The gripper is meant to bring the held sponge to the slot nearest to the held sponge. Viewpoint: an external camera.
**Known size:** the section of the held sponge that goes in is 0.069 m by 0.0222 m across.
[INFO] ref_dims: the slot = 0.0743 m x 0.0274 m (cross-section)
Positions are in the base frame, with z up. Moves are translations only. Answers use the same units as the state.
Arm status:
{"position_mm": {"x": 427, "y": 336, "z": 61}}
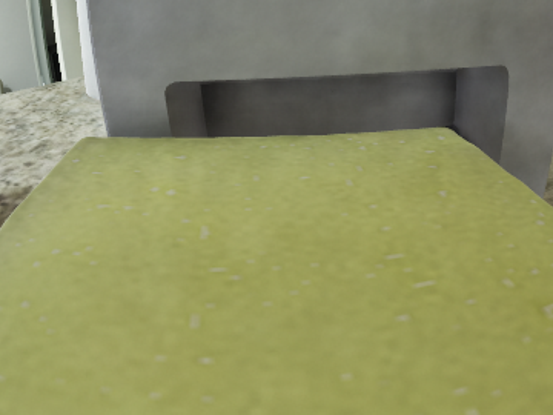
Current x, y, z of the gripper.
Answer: {"x": 427, "y": 336, "z": 61}
